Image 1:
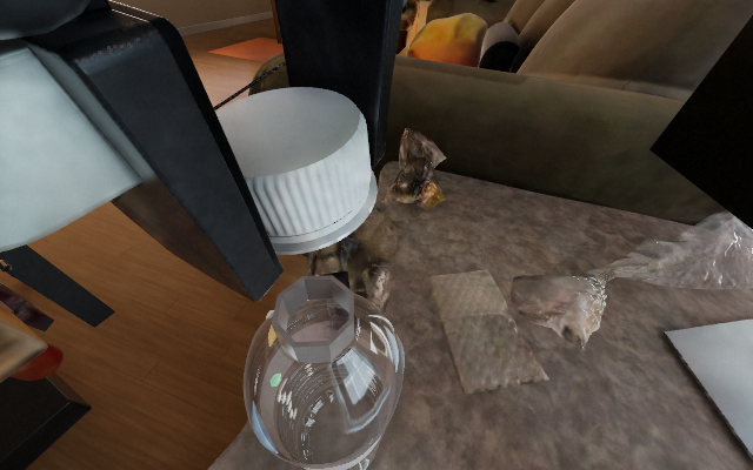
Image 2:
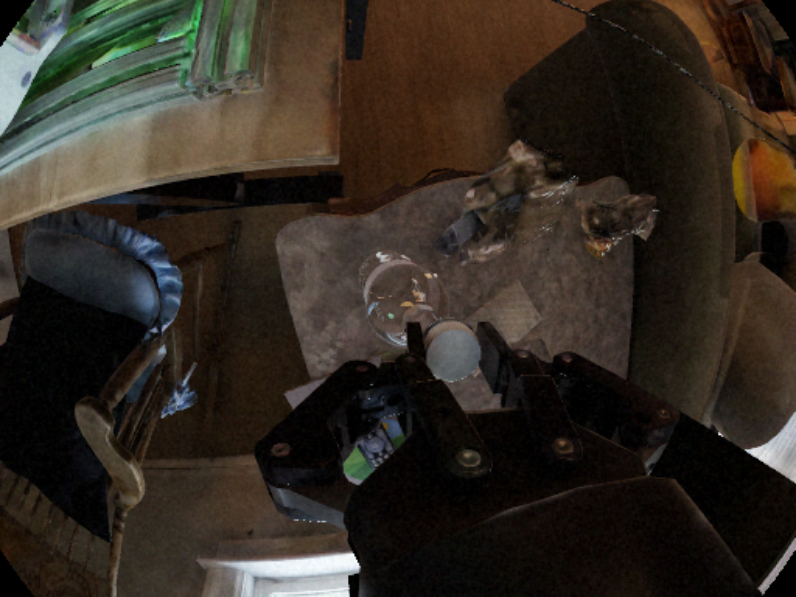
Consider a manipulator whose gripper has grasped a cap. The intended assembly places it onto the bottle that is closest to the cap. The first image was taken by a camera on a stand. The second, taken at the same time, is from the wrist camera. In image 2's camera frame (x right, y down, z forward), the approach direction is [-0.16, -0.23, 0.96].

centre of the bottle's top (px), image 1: (314, 307)
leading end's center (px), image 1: (303, 194)
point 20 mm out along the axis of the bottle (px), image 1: (306, 265)
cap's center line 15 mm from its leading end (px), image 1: (279, 127)
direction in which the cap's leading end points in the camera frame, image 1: [0.05, 0.62, 0.78]
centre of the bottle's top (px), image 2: (423, 326)
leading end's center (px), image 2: (448, 345)
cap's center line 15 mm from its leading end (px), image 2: (453, 355)
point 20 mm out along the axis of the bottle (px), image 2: (431, 337)
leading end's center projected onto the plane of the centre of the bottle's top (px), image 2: (430, 323)
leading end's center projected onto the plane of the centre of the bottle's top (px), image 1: (319, 293)
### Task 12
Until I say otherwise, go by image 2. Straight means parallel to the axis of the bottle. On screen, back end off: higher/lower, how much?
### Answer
Higher, 2.8°
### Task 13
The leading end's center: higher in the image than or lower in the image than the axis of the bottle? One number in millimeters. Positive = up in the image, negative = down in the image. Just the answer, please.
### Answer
1.7
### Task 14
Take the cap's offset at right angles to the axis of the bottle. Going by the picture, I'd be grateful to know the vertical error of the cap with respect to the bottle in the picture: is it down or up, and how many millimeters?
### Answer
Up, 1.7 mm
